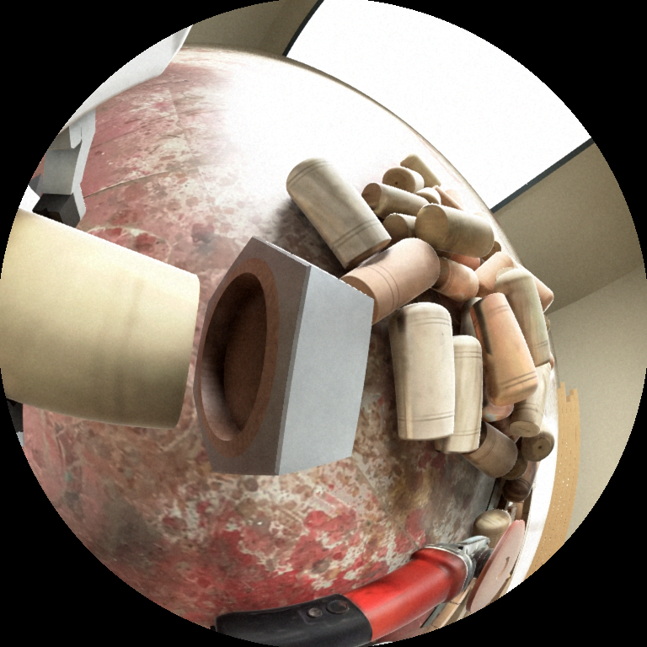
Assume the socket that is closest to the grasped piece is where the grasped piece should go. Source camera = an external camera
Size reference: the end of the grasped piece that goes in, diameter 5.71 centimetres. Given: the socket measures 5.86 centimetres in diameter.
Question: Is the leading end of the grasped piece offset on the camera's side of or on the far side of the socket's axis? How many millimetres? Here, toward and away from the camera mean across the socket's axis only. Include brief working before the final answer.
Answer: Leading end at (178, 350), socket at (223, 353)
Gap along the axis ≈ 14.5 mm
Pushed straight in, it lands at (213, 357)
Its miss has a component of 9.3 px away from the camera
Scale that way ≈ 0.84 px/mm
Offset = 9.3 / 0.84 = 11.1 mm
Answer: Far side, 11.1 mm
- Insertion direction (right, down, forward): [0.70, 0.23, 0.68]
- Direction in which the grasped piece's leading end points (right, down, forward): [0.70, 0.23, 0.67]
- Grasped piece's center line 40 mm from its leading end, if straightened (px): (78, 325)
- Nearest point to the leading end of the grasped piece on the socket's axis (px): (183, 345)
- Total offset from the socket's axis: 11.3 mm
